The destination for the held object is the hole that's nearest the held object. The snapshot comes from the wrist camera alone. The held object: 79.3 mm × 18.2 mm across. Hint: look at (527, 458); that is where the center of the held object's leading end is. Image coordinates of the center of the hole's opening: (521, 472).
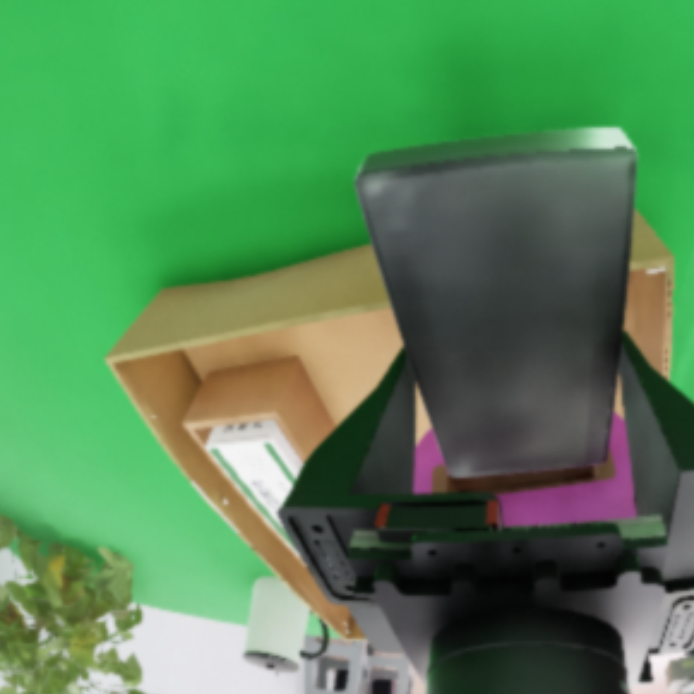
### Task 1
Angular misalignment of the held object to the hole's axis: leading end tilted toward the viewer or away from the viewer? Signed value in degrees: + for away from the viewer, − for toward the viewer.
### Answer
7
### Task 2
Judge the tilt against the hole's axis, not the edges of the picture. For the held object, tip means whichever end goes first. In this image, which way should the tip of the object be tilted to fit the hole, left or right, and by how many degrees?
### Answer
Right, 2 degrees
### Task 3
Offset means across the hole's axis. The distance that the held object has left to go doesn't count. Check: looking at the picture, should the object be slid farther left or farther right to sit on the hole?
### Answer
Farther left
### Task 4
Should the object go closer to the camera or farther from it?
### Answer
Farther
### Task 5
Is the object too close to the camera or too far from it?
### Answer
Too close
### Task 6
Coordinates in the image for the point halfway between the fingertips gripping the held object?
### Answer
(517, 366)
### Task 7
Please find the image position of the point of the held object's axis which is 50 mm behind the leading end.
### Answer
(520, 397)
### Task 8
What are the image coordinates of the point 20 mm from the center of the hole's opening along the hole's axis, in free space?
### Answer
(517, 449)
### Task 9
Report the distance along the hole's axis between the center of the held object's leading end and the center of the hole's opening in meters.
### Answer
0.0185 m
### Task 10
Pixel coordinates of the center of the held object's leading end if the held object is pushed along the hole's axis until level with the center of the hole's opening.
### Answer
(530, 479)
